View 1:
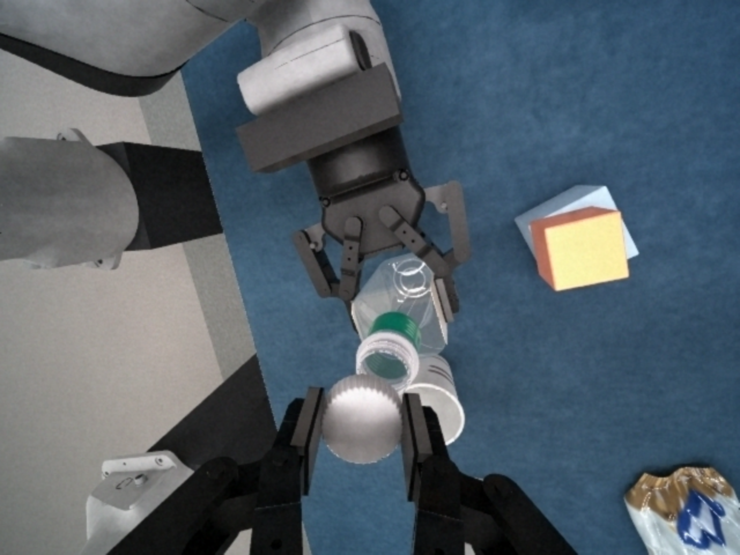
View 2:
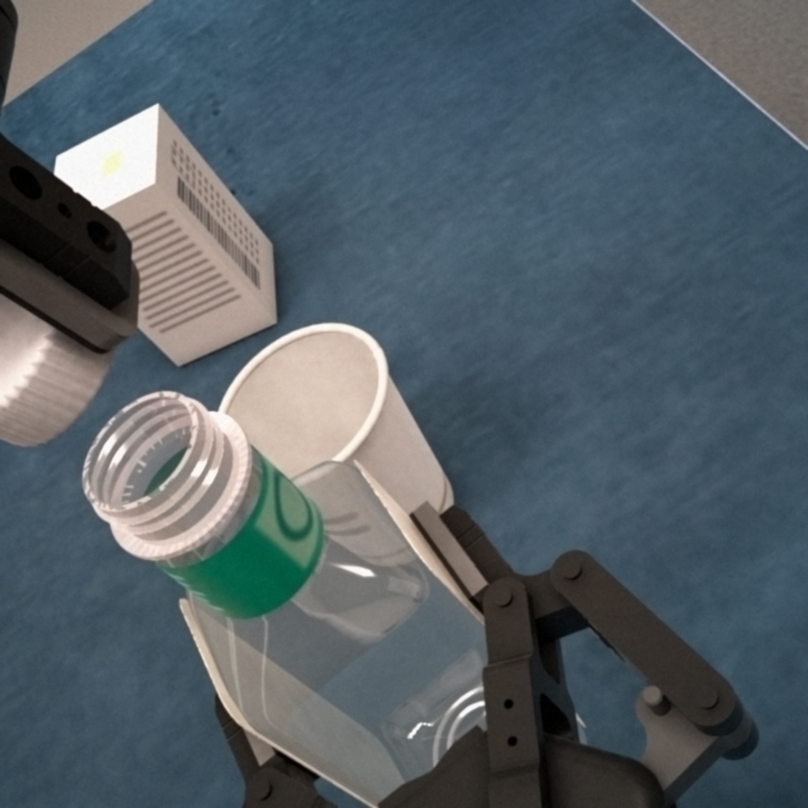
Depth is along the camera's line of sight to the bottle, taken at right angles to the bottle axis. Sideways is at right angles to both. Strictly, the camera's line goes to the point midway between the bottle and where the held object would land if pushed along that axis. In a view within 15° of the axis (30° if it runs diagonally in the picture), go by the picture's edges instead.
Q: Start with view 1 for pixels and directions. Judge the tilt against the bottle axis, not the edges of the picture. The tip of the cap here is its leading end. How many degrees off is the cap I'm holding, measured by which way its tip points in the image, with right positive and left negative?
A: -10°

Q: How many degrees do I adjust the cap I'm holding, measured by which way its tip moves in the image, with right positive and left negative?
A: 10°

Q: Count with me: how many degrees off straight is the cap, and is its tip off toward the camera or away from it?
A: 10 degrees, away from the camera.

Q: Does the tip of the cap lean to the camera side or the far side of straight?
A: It leans to the far side, by 10°.

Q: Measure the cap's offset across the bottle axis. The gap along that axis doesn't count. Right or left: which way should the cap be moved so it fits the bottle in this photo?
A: right

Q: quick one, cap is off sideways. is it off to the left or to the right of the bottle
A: to the left
